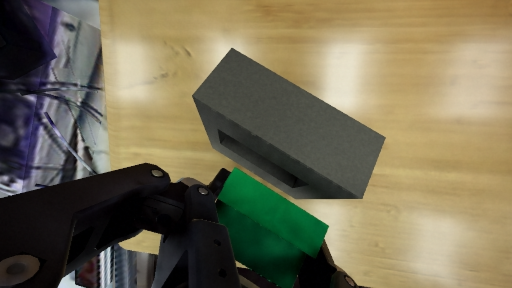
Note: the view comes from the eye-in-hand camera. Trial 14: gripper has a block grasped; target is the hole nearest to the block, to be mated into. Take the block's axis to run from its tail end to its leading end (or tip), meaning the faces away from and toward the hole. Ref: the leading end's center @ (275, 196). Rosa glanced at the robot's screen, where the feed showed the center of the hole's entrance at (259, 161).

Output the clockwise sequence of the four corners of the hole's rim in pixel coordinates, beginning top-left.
(217, 128), (309, 184), (292, 188), (220, 144)

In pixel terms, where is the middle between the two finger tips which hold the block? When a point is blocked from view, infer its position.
(262, 206)

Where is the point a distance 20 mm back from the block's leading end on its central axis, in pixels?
(259, 225)

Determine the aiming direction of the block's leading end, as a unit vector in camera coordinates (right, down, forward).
[0.50, -0.81, 0.30]

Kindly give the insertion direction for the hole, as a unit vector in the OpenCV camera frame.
[0.51, -0.81, 0.30]

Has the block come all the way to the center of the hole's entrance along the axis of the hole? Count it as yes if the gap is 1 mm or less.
No

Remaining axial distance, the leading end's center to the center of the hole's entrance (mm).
16 mm

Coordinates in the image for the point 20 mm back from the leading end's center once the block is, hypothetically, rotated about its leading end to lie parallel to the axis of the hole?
(259, 225)

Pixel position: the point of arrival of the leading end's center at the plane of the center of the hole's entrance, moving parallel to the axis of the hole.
(286, 174)

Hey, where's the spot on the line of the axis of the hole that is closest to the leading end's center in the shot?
(247, 181)

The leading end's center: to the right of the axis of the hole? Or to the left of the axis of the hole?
Right

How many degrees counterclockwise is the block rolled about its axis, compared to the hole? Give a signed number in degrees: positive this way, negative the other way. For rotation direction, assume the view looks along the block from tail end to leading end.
-5

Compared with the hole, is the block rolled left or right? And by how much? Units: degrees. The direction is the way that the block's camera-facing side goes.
5 degrees right

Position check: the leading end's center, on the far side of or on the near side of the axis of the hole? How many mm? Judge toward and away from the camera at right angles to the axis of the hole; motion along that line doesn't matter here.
Can't tell exactly from this view: somewhere between 10 mm to the near side and 2 mm to the far side. A closer look or another angle would help.

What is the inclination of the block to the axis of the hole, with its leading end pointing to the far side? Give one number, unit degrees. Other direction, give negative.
0

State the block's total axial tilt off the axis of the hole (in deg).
0
